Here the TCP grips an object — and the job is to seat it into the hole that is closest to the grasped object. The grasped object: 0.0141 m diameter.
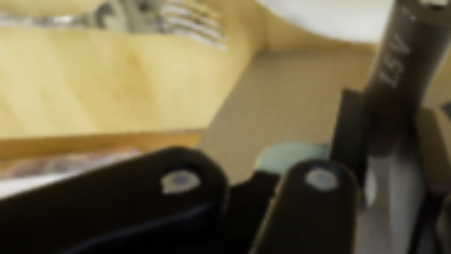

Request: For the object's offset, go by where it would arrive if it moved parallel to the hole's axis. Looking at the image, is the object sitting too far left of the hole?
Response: No
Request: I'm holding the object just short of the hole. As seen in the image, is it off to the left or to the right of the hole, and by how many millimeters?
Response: To the right, 4.1 mm
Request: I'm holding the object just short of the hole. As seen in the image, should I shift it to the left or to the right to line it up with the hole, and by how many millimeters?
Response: To the left, 4.1 mm
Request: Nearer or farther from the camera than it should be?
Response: farther
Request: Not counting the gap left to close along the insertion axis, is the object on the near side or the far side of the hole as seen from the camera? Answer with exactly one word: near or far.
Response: far
